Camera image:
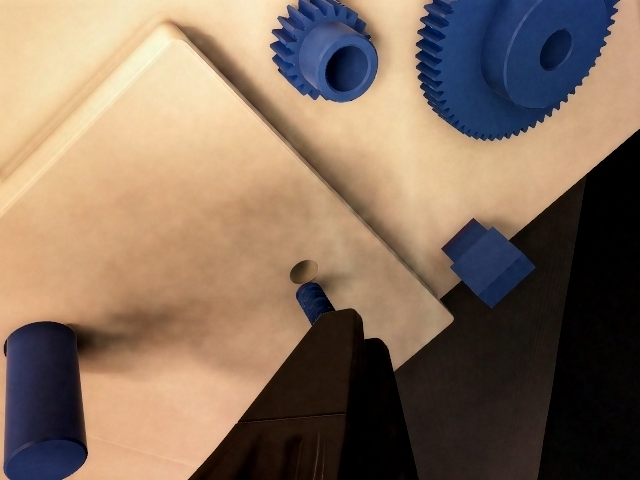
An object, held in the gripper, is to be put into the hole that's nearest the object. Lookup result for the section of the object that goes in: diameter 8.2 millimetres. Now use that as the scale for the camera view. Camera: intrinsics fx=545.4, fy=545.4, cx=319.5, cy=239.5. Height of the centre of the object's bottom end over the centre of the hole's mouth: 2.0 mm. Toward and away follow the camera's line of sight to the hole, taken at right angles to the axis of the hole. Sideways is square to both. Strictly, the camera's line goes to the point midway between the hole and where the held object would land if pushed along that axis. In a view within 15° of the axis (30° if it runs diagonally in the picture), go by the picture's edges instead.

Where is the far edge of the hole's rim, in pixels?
x=309, y=281
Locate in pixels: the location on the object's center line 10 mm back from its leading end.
x=319, y=311
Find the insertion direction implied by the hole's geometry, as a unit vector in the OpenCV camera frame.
[-0.40, -0.57, 0.72]
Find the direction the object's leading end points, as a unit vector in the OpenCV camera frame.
[-0.36, -0.49, 0.80]
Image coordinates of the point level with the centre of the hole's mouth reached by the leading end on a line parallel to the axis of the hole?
x=305, y=288
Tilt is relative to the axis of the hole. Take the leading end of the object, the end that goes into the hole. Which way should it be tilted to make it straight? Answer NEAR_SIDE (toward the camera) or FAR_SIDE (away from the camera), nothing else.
NEAR_SIDE
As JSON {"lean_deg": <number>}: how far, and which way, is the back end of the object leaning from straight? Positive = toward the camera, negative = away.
{"lean_deg": 7}
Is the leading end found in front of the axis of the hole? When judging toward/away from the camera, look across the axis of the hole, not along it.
no
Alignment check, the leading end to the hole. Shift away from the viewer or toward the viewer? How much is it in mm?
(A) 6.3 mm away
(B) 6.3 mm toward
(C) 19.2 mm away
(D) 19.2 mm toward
B
